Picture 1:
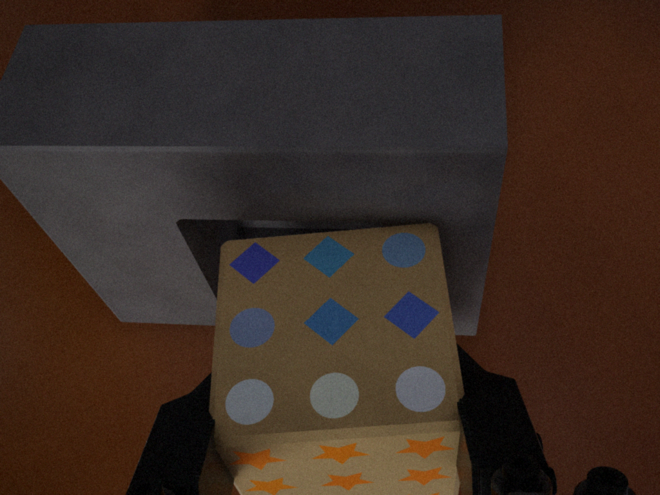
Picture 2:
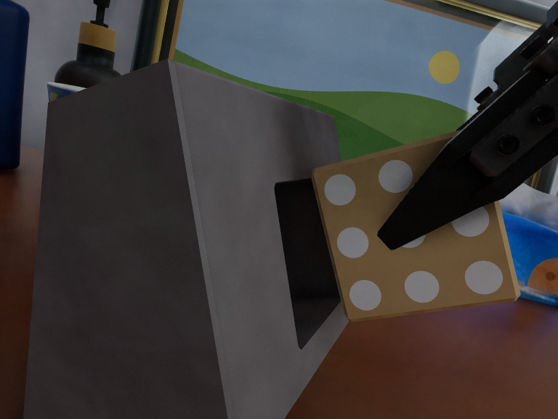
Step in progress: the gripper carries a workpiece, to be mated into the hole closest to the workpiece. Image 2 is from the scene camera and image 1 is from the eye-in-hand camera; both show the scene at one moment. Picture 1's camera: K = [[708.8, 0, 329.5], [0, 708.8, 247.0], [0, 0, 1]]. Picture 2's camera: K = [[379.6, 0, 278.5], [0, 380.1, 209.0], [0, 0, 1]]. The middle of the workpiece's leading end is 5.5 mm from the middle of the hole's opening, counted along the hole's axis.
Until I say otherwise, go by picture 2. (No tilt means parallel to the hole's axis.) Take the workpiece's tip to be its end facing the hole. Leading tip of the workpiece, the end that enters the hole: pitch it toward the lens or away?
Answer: Away

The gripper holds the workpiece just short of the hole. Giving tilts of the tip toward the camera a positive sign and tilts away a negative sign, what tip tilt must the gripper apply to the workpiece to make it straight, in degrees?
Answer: -7°

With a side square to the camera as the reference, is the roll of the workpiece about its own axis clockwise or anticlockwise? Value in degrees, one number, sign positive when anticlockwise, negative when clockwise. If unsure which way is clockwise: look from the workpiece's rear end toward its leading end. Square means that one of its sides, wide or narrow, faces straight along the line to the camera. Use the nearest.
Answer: 7

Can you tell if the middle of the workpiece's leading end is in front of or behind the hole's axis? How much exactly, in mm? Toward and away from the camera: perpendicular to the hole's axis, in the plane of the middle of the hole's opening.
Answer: 12.6 mm behind

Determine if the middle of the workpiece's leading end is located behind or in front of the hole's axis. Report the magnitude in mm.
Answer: 12.6 mm behind

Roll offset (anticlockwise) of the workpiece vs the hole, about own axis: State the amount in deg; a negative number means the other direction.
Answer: 0

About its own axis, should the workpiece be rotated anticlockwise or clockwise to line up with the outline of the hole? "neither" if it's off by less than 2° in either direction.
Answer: neither

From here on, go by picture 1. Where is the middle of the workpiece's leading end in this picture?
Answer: [337, 286]

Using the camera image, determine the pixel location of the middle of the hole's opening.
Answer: [293, 272]

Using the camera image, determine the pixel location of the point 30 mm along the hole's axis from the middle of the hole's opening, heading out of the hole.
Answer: [279, 373]

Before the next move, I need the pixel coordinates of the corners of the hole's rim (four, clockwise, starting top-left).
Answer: [173, 218], [384, 222], [391, 317], [223, 311]

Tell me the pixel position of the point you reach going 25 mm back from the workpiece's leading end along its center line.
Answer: [341, 369]

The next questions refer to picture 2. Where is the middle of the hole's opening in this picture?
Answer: [315, 250]

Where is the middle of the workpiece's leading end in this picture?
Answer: [338, 235]

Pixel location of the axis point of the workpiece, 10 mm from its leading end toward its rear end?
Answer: [363, 230]

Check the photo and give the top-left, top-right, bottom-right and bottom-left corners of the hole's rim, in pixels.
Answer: [273, 182], [327, 175], [344, 296], [299, 352]

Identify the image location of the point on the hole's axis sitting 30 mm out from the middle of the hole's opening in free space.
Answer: [398, 244]

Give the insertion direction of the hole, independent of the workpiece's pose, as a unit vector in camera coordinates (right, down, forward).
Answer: [-0.89, 0.11, 0.43]

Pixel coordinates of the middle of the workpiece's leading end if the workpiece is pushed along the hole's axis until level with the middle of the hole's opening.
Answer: [325, 236]

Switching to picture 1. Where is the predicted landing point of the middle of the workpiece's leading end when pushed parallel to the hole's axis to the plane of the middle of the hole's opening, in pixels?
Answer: [338, 269]

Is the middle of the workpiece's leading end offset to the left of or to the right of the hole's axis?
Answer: right

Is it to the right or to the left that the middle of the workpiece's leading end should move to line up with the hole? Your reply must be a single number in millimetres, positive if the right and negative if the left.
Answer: -12.6

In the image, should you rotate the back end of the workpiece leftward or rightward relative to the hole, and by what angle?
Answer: Leftward, 7°

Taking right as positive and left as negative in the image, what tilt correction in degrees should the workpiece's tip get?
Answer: 7°
